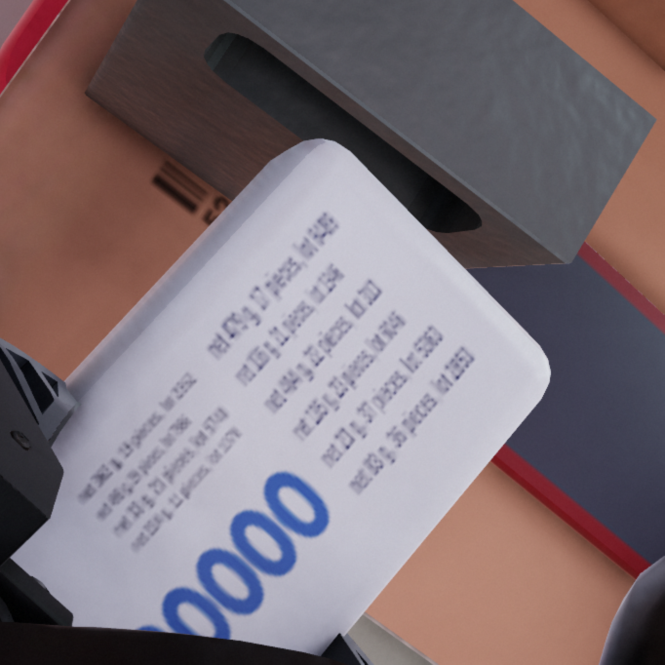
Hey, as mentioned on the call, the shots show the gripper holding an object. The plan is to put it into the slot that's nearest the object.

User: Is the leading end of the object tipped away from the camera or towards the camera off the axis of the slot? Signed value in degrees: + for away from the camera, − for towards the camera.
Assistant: 3
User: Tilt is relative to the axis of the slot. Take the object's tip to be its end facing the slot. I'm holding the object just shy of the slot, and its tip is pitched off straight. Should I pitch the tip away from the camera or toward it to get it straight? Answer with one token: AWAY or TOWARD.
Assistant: TOWARD
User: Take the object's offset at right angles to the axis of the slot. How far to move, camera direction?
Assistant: 12 mm away from the camera.
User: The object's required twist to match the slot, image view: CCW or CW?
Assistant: CW
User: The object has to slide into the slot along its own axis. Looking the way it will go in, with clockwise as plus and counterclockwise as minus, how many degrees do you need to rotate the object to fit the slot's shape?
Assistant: +2°
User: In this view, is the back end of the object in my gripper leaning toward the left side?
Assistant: Yes
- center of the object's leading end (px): [426, 250]
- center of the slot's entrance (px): [340, 139]
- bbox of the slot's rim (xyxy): [203, 35, 481, 233]
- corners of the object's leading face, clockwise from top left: [301, 149], [338, 129], [560, 358], [502, 353]
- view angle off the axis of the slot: 69°
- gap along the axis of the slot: 1.5 cm
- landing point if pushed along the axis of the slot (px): [465, 187]
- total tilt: 10°
